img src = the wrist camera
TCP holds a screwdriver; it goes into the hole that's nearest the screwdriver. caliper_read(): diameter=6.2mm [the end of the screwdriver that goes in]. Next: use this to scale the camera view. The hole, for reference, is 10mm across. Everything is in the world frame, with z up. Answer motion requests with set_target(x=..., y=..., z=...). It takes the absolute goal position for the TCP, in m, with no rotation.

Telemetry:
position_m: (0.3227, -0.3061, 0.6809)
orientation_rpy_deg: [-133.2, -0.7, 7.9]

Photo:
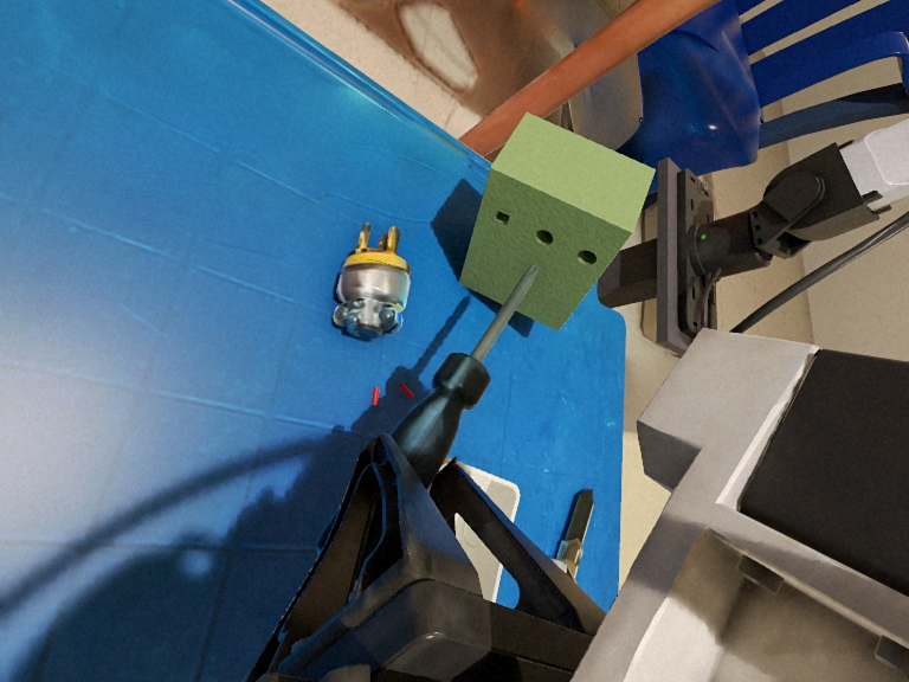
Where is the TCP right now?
(0.3227, -0.3061, 0.6809)

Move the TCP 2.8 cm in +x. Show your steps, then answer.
Now at (0.3227, -0.3061, 0.6809)
Move by (0.0280, 0.0000, 0.0000)
x: 0.3227 + 0.0280 = 0.3507
y: -0.3061 + 0.0000 = -0.3061
z: 0.6809 + 0.0000 = 0.6809
Final answer: set_target(x=0.3507, y=-0.3061, z=0.6809)
